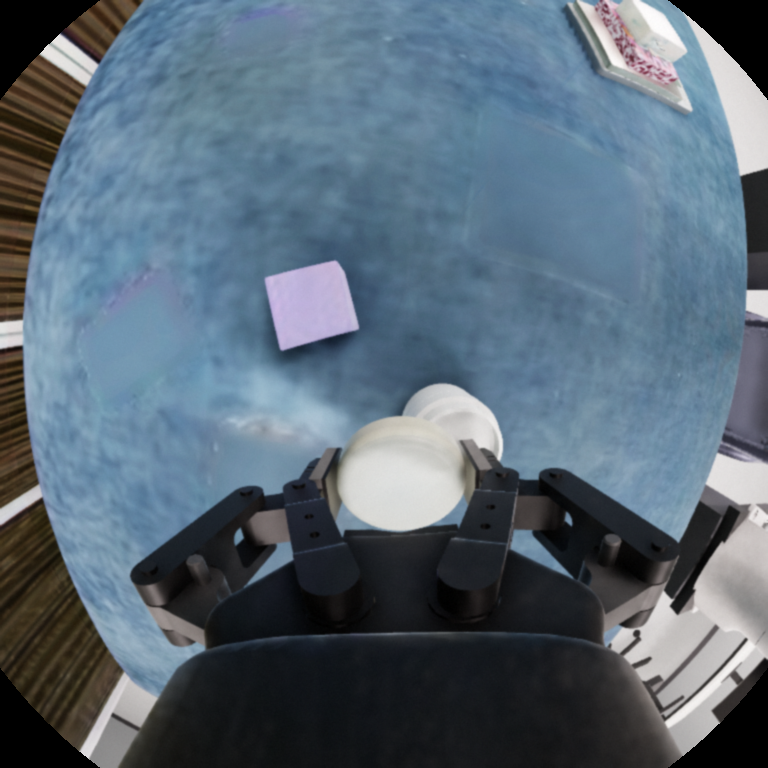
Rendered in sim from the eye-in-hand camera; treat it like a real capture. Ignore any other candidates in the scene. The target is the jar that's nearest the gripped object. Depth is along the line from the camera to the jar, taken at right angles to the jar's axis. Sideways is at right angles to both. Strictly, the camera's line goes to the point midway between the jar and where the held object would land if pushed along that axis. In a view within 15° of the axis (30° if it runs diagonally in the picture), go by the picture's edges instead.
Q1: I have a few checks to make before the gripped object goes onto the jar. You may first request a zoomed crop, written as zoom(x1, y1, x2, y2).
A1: zoom(220, 290, 550, 620)
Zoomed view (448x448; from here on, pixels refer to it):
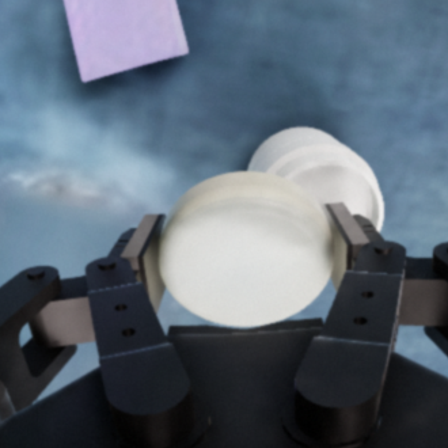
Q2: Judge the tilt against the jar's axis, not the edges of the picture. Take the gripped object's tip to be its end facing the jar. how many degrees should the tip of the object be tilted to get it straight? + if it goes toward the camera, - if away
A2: -10°
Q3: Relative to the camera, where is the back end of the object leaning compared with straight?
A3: Away from the camera
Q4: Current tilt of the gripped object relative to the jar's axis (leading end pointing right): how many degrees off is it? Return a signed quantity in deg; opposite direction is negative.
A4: 7
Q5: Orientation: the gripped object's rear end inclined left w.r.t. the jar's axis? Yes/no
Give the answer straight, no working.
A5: yes
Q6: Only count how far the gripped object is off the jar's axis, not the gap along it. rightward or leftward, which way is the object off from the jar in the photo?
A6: leftward
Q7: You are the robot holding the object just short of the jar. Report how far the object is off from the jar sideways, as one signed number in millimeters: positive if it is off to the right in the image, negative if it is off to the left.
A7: -27.7 mm
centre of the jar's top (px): (325, 220)
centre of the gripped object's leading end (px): (245, 244)
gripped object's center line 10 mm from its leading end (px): (246, 264)
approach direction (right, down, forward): [-0.02, -0.19, 0.98]
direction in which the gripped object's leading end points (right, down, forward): [0.02, -0.38, 0.93]
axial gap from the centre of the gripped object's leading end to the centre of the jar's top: 7.7 mm
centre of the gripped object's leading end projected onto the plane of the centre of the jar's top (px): (244, 235)
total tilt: 12°
